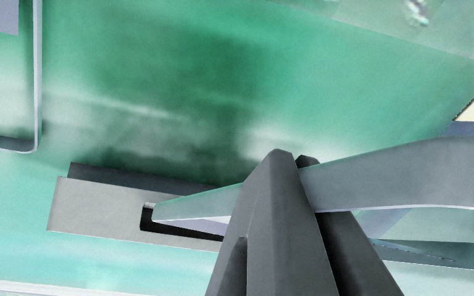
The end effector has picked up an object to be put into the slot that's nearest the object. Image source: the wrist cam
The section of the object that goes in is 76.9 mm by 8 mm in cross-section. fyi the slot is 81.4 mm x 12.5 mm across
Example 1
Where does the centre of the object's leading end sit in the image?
[233, 229]
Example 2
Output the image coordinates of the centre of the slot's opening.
[231, 228]
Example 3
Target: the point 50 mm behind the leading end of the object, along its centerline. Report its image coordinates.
[282, 232]
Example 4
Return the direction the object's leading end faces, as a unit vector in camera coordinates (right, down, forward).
[-0.35, 0.14, 0.93]
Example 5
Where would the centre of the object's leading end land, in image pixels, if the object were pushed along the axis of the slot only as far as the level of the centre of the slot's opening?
[230, 229]
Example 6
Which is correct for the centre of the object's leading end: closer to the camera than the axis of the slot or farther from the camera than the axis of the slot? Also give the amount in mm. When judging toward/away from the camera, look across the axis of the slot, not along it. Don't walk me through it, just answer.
0 mm
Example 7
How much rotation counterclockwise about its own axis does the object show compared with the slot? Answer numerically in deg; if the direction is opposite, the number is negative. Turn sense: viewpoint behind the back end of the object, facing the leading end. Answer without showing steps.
-3
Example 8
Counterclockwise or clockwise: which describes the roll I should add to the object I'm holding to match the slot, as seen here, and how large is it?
Counterclockwise, 3°.
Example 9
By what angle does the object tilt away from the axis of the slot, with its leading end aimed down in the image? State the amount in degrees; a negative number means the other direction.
-2
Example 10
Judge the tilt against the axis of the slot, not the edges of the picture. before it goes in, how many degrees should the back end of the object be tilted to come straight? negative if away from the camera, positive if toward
+4°
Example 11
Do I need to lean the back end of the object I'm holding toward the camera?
Yes.
